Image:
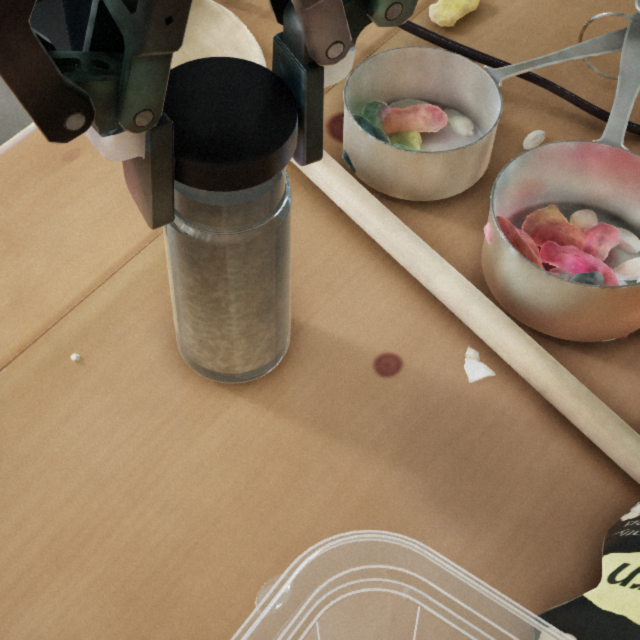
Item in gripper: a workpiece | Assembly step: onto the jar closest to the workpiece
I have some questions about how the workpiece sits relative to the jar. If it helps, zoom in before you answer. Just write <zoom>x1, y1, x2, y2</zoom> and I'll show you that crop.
<zoom>130, 60, 330, 260</zoom>
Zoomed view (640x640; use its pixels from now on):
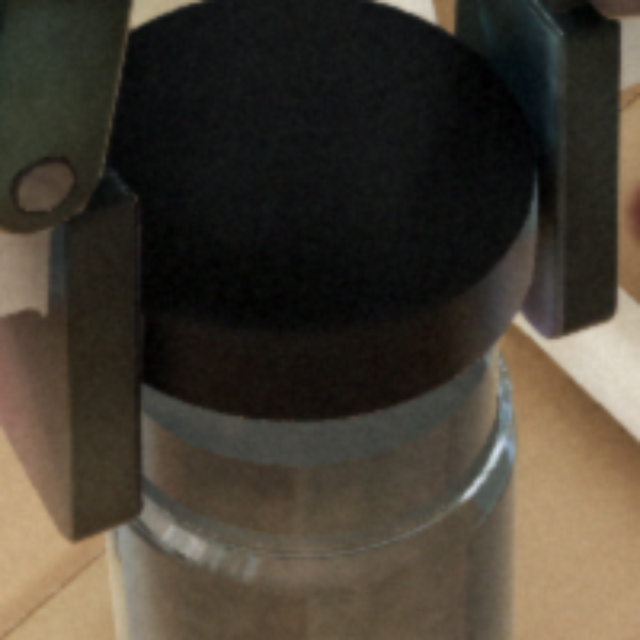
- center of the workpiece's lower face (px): (293, 242)
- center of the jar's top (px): (302, 323)
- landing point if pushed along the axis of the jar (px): (297, 305)
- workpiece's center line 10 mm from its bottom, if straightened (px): (289, 157)
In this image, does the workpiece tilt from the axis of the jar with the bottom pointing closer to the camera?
no
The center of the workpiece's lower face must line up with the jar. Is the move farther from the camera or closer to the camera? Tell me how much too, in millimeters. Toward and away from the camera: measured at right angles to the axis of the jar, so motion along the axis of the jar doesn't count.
2 mm closer
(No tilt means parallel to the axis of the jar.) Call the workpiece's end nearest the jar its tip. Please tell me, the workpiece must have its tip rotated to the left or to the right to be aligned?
To the right.
